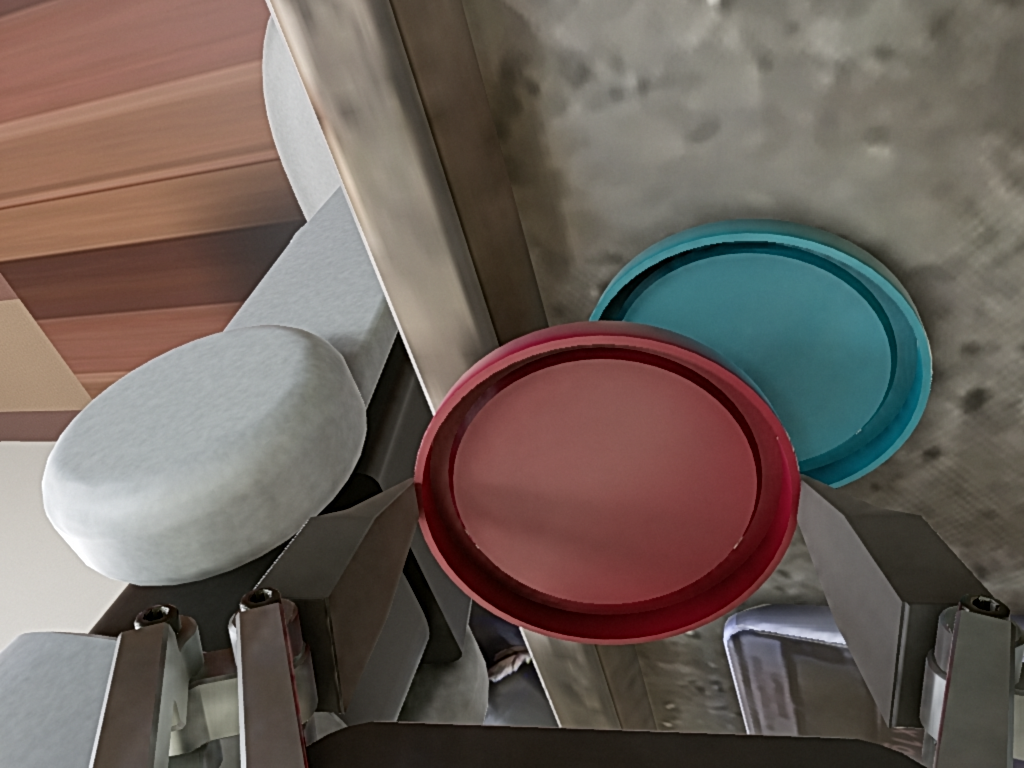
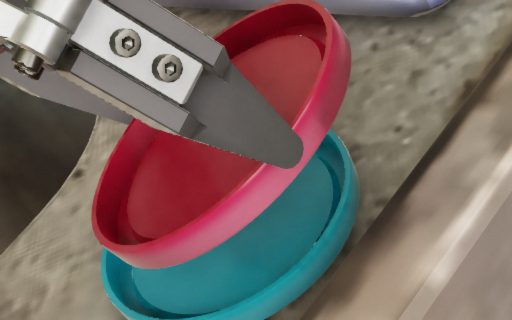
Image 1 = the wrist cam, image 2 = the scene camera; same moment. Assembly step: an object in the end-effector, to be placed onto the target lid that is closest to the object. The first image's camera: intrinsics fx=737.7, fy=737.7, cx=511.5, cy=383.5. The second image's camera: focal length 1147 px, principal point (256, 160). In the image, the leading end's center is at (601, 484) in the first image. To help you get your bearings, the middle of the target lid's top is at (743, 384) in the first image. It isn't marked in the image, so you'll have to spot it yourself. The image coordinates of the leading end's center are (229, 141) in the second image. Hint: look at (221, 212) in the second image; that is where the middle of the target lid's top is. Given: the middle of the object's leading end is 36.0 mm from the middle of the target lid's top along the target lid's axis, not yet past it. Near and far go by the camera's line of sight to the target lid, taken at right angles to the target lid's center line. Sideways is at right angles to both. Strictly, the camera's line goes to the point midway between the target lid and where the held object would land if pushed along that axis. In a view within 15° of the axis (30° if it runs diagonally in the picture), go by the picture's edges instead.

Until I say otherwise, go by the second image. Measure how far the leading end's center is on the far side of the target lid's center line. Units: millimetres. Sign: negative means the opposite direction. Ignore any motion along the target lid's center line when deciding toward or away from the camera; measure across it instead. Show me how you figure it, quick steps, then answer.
The second image: leading end at (229, 141), target lid at (221, 212)
The first image: leading end at (601, 484), target lid at (743, 384)
Let g be the gap along the axis, d the offset away from the second image's camera, and s the offset to the right in the second image
s ≈ 12.4 mm
In the second image it looks 13.8 mm out along the axis: 0.81 g + 0.59 d - 0.01 s = 13.8
In the first image it looks -28.1 mm across the axis (right is positive): 0.95 d - 0.32 s = -28.1
Solving: g = 35.7 mm, d = -25.4 mm
=> -25.4
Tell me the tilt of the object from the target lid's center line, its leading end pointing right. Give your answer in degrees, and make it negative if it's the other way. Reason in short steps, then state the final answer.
Leading end at (229, 141)
10 mm back along its center line: (203, 116)
If it were straight, that would be at (211, 113)
The difference has a component of 8.8 px left
At about 3.99 px/mm, that's 8.8 / 3.99 = 2.2 mm
Its tail end leans asin(2.2 / 10) = 13° that way, so its leading end points right
=> 13
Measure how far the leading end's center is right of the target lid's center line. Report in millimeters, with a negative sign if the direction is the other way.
12.4
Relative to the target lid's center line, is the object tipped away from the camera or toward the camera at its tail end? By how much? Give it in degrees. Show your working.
If it were straight, the object would be seen about 56° from end-on
It's seen about 65° from end-on
Its tail end leans 65 - 56 = 9° away from the camera, so its leading end points toward the camera
=> Away, 9 deg
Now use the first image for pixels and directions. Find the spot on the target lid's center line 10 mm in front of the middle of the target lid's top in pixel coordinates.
(740, 410)
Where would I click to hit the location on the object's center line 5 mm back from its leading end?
(601, 497)
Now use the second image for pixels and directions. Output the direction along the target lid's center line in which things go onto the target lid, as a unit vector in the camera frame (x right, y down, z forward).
[0.44, 0.69, 0.57]
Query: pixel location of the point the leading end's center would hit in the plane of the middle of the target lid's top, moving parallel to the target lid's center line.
(288, 233)
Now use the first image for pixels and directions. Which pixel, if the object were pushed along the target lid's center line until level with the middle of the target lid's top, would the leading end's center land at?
(629, 385)
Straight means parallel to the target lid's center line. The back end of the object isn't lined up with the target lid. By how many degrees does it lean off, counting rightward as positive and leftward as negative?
+11°
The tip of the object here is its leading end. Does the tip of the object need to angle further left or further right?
Further right
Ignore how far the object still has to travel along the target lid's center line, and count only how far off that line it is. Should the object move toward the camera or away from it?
toward
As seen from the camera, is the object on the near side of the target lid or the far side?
far
